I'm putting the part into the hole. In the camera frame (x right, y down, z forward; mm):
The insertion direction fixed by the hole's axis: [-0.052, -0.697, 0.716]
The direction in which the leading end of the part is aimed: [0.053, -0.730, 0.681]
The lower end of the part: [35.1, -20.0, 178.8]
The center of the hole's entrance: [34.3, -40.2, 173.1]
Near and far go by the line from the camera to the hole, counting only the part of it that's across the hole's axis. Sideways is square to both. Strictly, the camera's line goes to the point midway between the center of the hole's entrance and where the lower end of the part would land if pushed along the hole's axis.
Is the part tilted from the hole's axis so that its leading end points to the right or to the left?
Right
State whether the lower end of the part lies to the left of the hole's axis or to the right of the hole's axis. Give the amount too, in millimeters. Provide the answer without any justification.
6.8 mm left
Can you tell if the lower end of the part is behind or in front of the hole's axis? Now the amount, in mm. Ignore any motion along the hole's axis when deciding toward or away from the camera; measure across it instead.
17.1 mm behind
